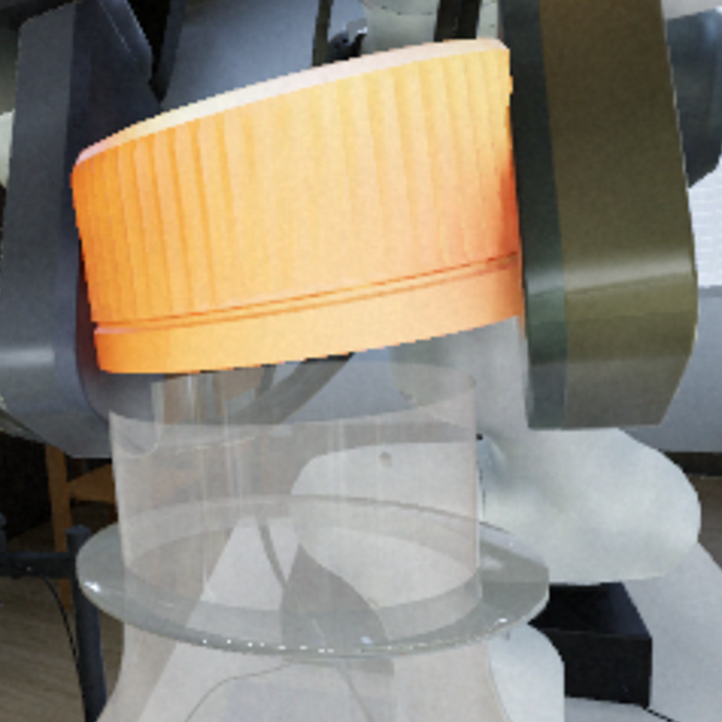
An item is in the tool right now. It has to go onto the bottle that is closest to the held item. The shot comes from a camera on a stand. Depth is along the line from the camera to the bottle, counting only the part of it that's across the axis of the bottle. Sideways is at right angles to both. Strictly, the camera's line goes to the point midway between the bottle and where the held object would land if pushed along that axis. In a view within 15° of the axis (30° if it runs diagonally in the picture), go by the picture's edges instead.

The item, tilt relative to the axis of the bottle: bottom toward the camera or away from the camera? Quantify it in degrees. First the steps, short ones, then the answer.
If it were straight, the item would be seen about 83° from end-on
It's seen about 83° from end-on
Its back end leans 83 - 83 = 0°
Answer: 0 deg
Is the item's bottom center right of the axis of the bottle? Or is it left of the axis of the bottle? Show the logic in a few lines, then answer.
Bottom at (296,331), bottle at (284,547)
Gap along the axis ≈ 17.5 mm
Pushed straight on, it lands at (308,548)
Its miss has a component of 23.2 px right
Scale that way ≈ 14.08 px/mm
Offset = 23.2 / 14.08 = 1.6 mm
Answer: Right
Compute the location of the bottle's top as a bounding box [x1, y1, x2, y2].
[76, 489, 548, 637]
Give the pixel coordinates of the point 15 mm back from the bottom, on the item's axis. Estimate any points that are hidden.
(270,132)
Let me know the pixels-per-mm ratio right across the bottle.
13.9
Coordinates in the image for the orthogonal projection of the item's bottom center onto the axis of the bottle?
(272,333)
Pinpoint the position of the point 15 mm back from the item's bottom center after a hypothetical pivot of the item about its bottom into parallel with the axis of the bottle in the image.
(286,129)
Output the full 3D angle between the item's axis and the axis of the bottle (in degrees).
4 deg
